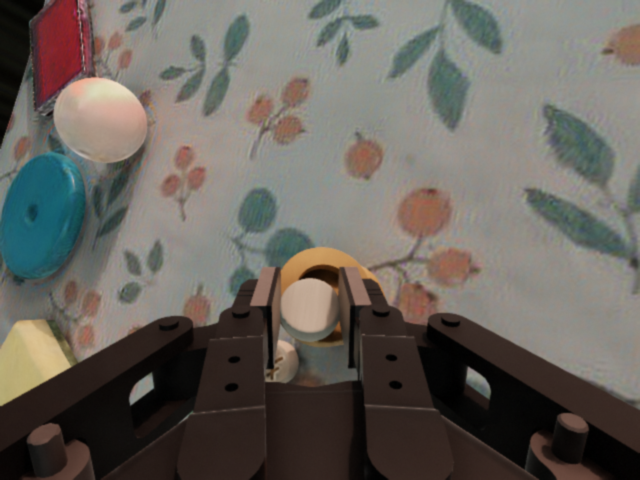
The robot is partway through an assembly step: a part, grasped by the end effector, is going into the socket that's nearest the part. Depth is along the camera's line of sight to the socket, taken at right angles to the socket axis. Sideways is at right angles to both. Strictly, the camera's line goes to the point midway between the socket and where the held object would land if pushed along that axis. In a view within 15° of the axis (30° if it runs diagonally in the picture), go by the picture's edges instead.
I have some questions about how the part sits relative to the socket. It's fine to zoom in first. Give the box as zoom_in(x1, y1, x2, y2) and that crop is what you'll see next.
zoom_in(180, 200, 400, 420)
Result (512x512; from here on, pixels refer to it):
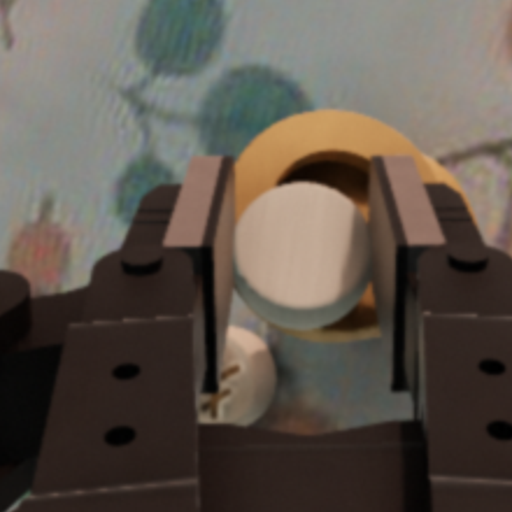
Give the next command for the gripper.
Swing the part's tail end 11° to the right and 4° nearer to the camera, pivoting on its leading end. Move the part 0.8 mm to the right and 12.9 mm further from the camera. Then guide it straight in.
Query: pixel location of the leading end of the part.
(302, 266)
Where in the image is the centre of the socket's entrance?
(337, 215)
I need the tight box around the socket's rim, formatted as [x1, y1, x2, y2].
[268, 149, 405, 284]
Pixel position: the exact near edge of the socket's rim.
(303, 274)
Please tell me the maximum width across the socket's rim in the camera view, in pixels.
139 px
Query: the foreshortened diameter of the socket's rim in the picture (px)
131 px
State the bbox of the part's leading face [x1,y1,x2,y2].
[235, 205, 369, 331]
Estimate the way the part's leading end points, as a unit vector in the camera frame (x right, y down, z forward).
[-0.02, 0.54, 0.84]
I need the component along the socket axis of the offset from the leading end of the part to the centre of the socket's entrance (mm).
4.5 mm
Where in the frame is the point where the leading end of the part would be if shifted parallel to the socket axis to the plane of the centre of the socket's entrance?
(299, 272)
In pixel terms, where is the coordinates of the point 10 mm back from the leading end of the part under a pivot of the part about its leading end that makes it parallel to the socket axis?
(310, 251)
